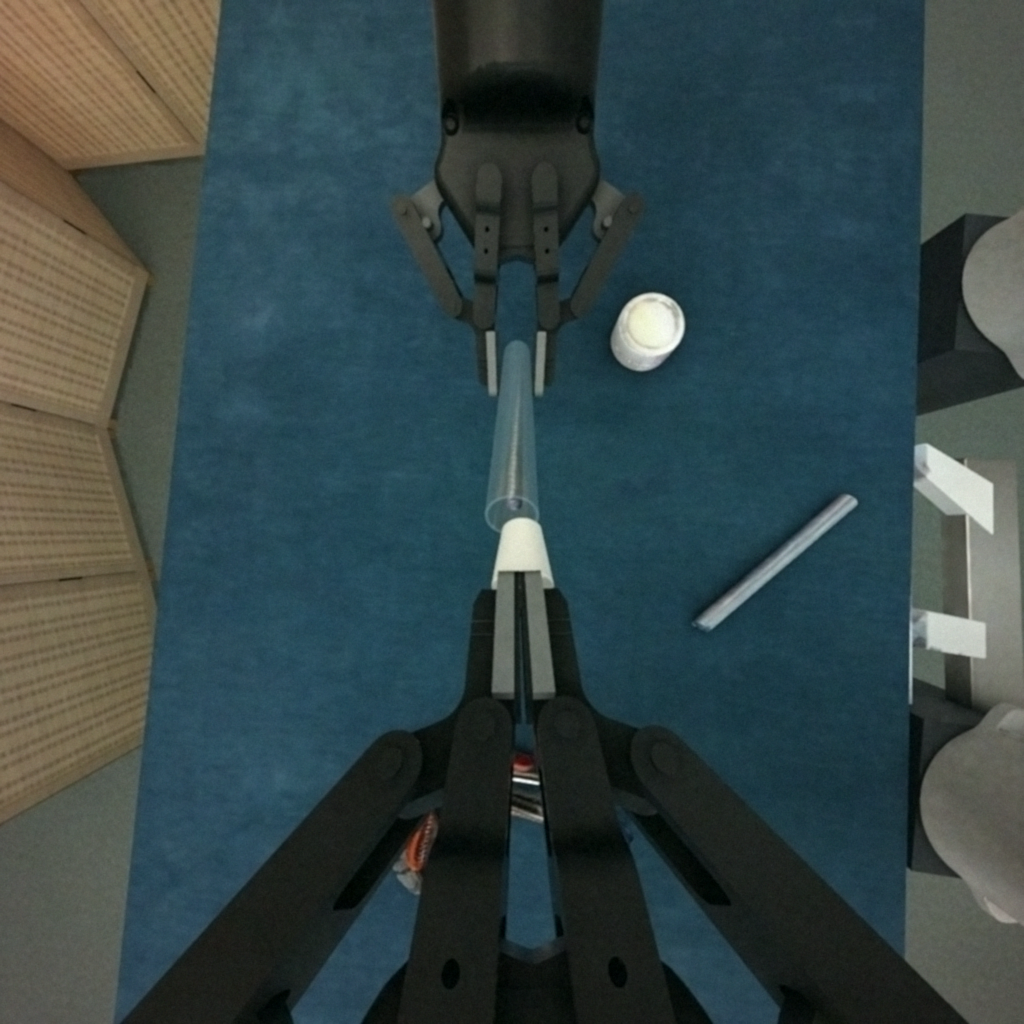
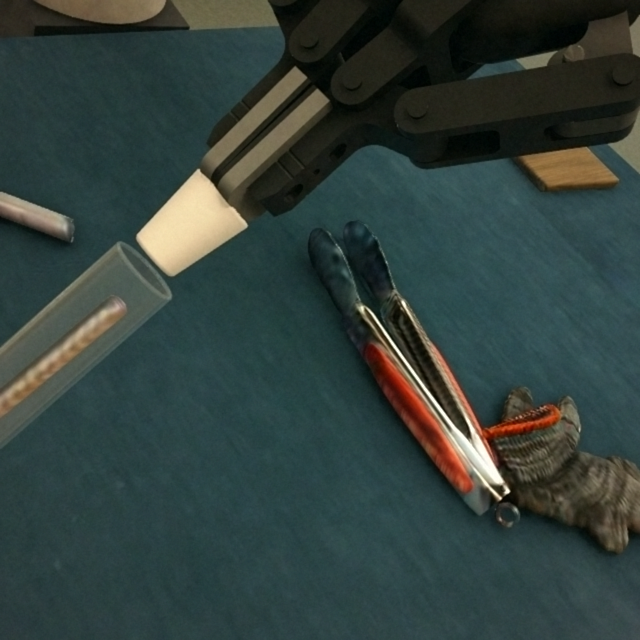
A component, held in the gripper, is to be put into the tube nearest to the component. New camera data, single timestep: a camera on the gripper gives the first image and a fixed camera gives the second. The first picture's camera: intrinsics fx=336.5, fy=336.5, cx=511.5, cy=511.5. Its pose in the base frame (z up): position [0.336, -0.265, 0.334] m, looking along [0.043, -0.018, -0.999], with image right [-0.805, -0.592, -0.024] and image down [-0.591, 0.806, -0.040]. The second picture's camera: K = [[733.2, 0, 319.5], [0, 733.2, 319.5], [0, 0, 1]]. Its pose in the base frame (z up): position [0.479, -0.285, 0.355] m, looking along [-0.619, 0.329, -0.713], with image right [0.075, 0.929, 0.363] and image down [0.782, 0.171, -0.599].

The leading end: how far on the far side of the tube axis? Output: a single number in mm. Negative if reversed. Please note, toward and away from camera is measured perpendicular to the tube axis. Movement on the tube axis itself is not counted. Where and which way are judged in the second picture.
6
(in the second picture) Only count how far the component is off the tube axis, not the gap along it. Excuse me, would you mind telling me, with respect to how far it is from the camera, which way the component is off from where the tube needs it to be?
Too far from the camera
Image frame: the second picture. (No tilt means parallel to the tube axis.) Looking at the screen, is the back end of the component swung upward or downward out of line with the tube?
downward
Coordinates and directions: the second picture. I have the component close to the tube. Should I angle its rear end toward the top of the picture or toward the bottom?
Top
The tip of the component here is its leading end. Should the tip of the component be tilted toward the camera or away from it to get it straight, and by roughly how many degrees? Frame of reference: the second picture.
Away from the camera, 4°
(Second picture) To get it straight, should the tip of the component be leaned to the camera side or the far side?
Lean it 4° to the far side.
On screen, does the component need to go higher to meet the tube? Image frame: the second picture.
No
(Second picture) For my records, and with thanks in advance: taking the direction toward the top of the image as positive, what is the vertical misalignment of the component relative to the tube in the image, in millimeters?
+1 mm
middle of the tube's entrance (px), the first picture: (511, 516)
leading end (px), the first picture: (521, 530)
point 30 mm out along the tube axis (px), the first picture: (510, 580)
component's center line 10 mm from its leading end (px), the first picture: (522, 550)
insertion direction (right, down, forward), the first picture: [0.02, -0.67, 0.74]
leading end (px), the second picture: (153, 257)
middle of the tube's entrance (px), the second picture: (145, 269)
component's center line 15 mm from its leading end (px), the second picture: (194, 222)
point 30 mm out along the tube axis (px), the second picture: (227, 196)
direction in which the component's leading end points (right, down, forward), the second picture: [-0.76, 0.65, 0.00]
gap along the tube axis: 3 mm
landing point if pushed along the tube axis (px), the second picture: (145, 264)
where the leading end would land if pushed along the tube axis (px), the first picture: (521, 524)
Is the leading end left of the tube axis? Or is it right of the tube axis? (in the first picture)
right
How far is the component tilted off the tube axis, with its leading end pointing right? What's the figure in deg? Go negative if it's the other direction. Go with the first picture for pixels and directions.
0
